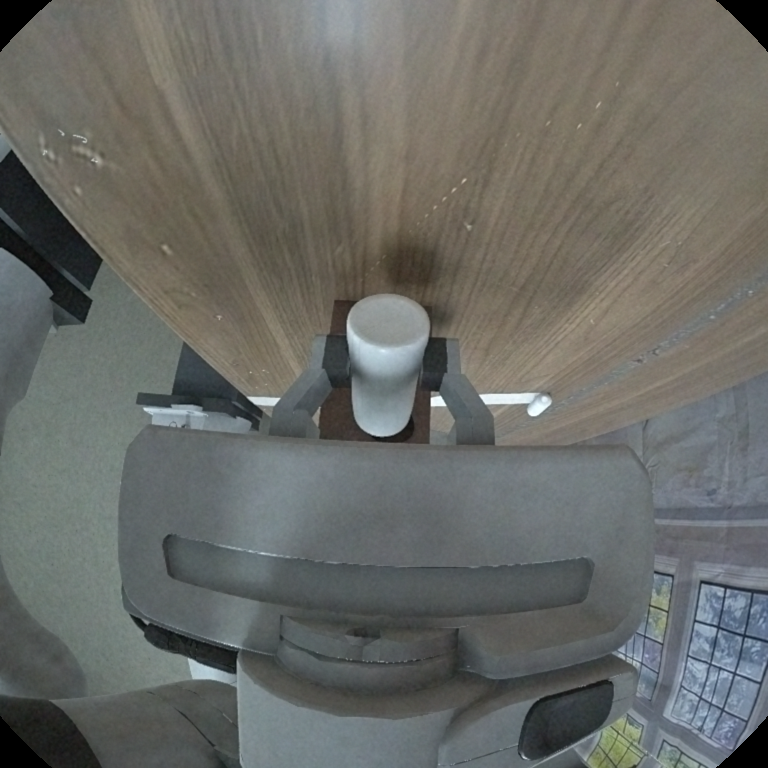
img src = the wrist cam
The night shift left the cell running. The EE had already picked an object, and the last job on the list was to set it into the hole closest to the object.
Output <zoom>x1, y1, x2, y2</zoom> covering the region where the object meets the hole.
<zoom>270, 290, 460, 480</zoom>
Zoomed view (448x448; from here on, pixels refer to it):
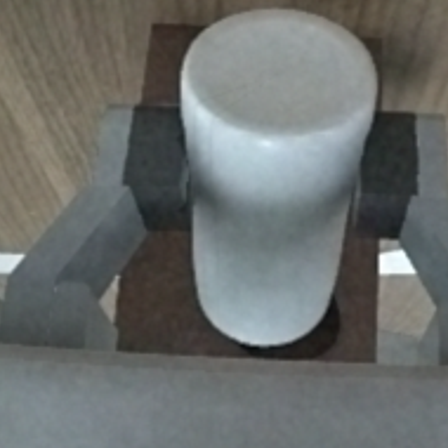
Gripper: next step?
Tilt the object's tail end 13° down in the image, pivoting on its leading end. Move the object 5.9 mm right and 0.5 mm down in the image. Then guide it straight in.
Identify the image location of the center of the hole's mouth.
(285, 307)
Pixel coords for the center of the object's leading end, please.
(263, 291)
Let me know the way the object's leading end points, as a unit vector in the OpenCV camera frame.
[-0.04, 0.52, 0.86]
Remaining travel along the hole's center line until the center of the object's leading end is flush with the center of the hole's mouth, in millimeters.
Can't tell exactly when looking along the axis: probably 14 to 36 mm. A look from the side would settle it.
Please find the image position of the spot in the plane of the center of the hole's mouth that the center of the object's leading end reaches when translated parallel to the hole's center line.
(262, 305)
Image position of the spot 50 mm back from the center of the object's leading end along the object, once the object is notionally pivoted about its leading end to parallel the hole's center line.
(270, 229)
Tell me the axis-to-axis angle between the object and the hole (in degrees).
13°
